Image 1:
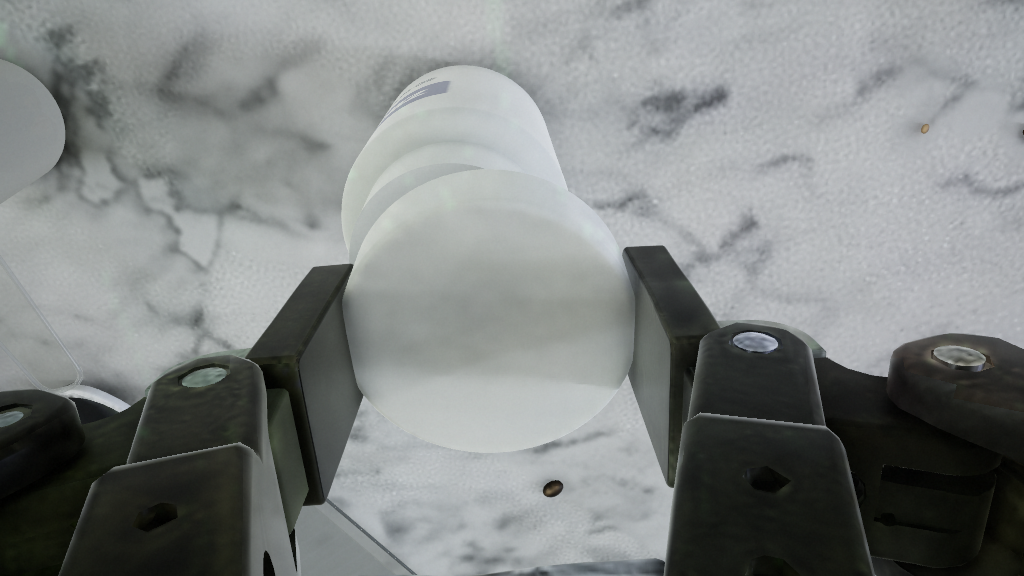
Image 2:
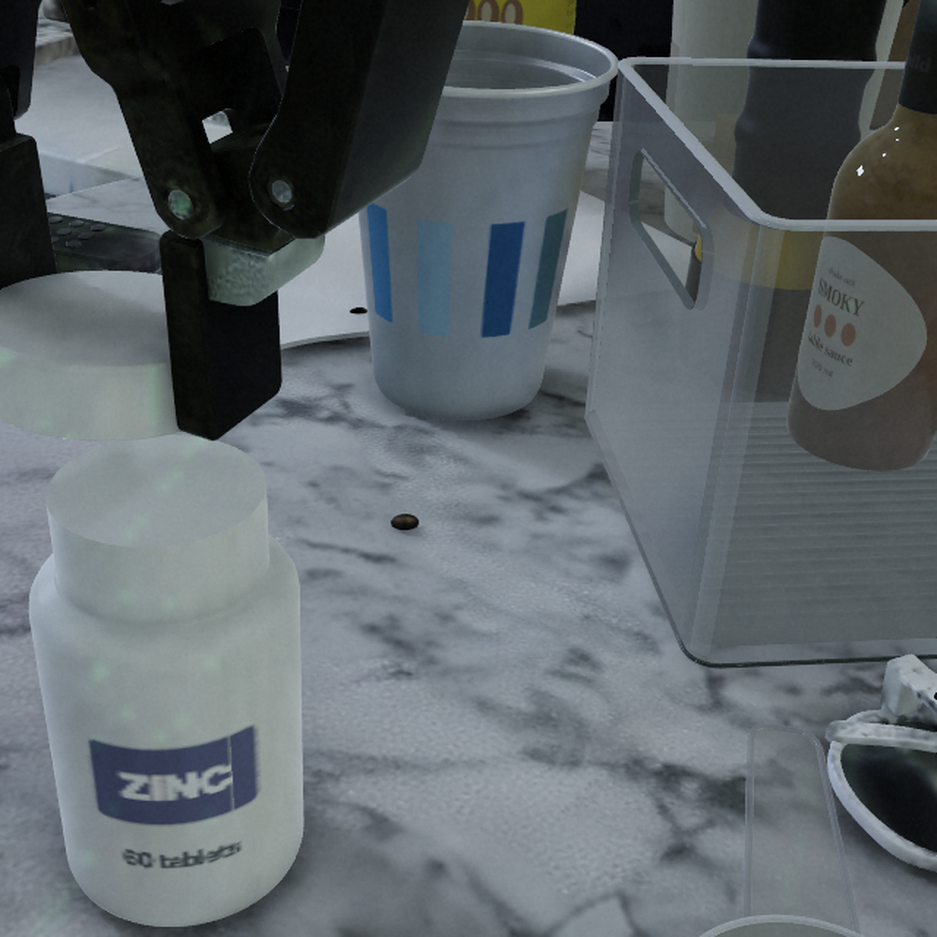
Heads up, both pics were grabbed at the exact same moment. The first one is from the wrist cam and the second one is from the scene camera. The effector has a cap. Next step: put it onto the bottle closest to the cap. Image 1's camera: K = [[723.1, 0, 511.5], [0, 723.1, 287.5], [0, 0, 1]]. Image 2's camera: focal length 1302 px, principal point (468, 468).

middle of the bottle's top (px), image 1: (452, 263)
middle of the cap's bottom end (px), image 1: (490, 298)
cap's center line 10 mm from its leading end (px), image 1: (490, 329)
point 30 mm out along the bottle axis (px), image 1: (445, 335)
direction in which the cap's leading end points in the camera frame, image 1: [-0.02, -0.48, 0.88]
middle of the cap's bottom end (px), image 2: (112, 383)
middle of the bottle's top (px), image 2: (157, 486)
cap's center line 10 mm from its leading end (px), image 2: (110, 332)
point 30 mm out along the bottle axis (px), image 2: (145, 342)
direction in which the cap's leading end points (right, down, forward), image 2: [-0.09, 0.88, 0.46]
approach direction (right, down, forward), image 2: [-0.05, 0.86, 0.51]
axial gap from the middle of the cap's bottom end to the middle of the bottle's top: 20.3 mm
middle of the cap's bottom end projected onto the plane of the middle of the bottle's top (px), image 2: (121, 478)
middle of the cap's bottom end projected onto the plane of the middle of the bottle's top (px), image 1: (489, 254)
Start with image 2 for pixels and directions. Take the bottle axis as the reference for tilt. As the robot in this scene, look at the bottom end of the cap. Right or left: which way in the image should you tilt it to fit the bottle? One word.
right
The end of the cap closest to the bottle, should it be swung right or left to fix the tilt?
It should be swung right.
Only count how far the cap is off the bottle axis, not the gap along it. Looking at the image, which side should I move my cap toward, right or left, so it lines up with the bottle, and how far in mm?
Right, 6.4 mm
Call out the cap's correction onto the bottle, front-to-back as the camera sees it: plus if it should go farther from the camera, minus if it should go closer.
-4.0 mm
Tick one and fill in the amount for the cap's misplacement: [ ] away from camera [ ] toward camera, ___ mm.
Away from camera, 4.0 mm
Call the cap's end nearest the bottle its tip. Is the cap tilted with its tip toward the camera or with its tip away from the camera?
It's tilted 2° with its tip toward the camera.
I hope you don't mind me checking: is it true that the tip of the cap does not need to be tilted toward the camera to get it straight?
Yes
